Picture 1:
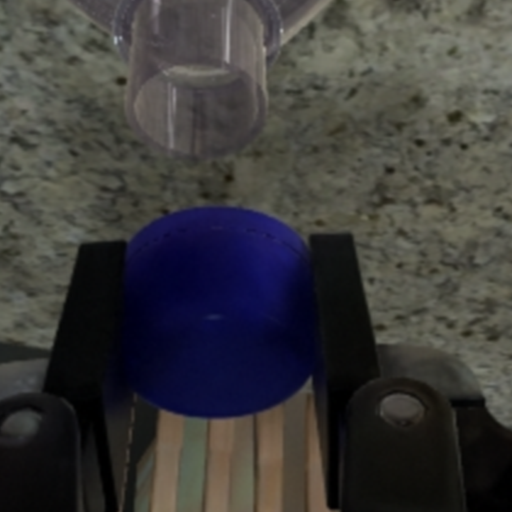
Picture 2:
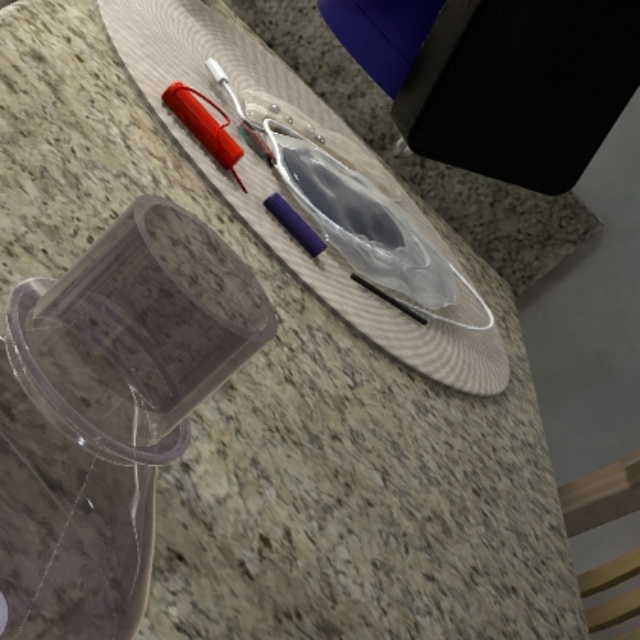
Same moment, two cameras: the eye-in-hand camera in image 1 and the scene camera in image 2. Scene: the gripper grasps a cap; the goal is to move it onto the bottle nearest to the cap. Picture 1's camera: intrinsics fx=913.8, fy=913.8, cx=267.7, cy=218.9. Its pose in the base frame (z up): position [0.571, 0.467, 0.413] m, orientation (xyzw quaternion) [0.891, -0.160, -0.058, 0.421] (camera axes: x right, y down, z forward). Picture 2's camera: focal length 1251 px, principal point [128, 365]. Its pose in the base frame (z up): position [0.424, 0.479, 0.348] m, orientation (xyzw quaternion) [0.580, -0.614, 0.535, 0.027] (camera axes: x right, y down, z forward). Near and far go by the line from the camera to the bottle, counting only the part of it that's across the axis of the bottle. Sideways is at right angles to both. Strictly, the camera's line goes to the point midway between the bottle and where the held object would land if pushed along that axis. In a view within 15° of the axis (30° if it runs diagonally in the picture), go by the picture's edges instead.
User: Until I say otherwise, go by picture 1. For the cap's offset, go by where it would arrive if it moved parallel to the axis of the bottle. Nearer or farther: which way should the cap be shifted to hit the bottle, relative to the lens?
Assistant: Nearer
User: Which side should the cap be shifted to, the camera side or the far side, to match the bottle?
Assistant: The camera side, 2.7 mm.
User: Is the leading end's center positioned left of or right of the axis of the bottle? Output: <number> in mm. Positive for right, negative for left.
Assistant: 3.8
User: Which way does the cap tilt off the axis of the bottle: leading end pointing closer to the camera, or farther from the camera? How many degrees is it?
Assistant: 1.4° farther
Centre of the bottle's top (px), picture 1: [196, 111]
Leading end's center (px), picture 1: [217, 268]
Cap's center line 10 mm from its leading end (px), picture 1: [217, 321]
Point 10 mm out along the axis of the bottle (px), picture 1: [195, 152]
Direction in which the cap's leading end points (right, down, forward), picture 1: [-0.04, -0.75, 0.66]
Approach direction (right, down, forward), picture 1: [-0.03, -0.77, 0.64]
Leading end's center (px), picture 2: [404, 84]
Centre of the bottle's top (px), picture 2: [207, 266]
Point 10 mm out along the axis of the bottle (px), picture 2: [261, 213]
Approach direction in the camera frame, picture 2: [-0.65, 0.63, 0.43]
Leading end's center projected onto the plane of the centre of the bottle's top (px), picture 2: [219, 262]
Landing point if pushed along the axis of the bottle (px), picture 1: [217, 122]
